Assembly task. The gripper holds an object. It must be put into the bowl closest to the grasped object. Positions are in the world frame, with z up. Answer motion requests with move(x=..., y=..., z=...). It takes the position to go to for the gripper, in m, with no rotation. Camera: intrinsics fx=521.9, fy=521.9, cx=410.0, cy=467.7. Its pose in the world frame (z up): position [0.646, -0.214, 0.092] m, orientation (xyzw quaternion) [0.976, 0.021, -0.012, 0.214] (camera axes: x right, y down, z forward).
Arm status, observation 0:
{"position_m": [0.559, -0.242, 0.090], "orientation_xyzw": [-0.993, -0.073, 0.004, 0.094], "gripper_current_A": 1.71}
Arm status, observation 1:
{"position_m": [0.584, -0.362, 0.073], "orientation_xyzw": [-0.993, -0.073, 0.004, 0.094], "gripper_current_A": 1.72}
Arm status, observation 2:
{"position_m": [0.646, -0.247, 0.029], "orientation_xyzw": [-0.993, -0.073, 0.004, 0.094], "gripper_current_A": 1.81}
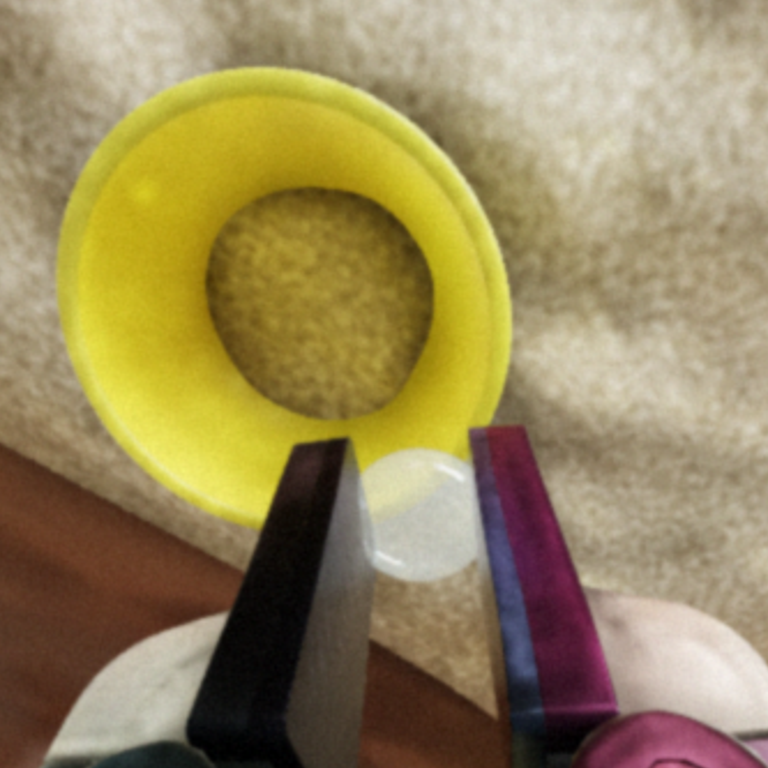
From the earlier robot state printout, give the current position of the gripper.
[0.646, -0.247, 0.029]
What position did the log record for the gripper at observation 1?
[0.584, -0.362, 0.073]
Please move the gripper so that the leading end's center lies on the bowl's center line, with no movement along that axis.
move(x=0.627, y=-0.227, z=0.029)
